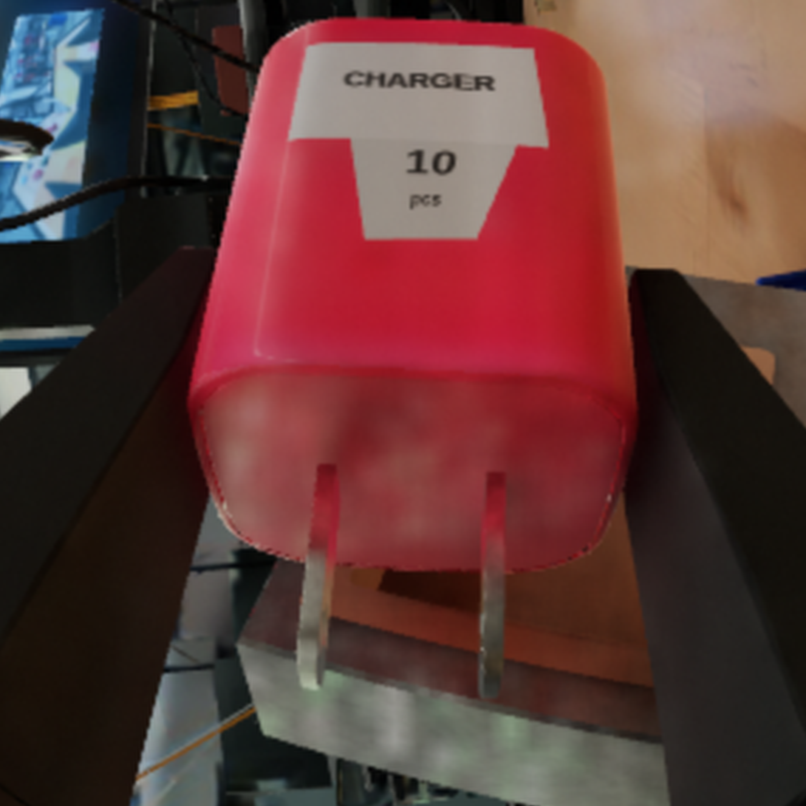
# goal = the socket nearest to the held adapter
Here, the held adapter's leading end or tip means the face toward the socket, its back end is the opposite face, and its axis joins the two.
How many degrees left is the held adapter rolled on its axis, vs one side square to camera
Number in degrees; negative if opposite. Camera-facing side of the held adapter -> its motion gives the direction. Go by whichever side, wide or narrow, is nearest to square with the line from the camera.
3
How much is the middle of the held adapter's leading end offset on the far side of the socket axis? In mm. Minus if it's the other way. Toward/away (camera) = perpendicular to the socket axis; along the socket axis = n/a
0.8
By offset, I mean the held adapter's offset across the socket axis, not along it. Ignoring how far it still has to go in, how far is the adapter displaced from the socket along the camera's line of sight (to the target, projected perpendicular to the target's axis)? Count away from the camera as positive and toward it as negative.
+0.8 mm
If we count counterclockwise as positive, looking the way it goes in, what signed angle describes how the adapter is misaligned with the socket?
15°
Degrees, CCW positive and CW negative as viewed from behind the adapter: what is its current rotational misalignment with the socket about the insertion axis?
15°
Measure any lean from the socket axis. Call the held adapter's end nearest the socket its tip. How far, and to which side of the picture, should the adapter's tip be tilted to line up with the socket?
2° to the right
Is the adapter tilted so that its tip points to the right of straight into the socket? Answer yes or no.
no
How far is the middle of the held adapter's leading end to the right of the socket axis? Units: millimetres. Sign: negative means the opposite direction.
-14.4
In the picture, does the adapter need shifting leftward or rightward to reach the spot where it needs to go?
It needs shifting rightward.
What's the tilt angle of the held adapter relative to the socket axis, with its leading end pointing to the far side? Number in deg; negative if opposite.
10
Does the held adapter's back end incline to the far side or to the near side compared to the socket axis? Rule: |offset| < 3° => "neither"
near side
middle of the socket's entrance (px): [564, 472]
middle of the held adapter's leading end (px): [423, 400]
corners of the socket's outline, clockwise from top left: [459, 323], [743, 371], [699, 656], [346, 583]
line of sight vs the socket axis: 40°
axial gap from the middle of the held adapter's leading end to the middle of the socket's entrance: 10.0 mm
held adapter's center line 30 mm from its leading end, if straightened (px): [414, 151]
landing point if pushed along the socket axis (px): [425, 464]
